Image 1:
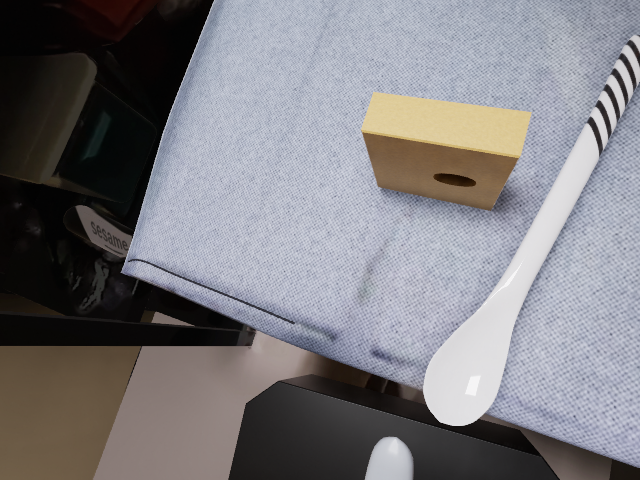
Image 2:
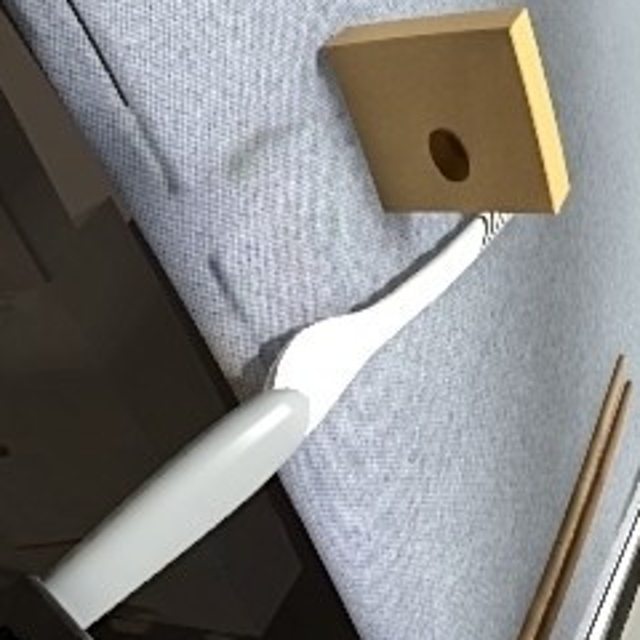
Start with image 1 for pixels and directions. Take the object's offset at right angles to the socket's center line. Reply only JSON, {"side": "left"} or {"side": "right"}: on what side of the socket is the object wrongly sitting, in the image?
{"side": "right"}
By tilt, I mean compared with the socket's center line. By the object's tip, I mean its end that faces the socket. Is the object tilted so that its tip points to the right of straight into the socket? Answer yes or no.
no
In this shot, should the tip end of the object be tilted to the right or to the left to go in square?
It should be tilted to the right.
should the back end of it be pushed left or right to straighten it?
left
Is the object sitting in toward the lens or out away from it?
in
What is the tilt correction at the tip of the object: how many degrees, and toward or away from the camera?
24° away from the camera
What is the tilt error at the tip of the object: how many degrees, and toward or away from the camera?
24° toward the camera
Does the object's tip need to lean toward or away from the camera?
It needs to lean away from the camera.
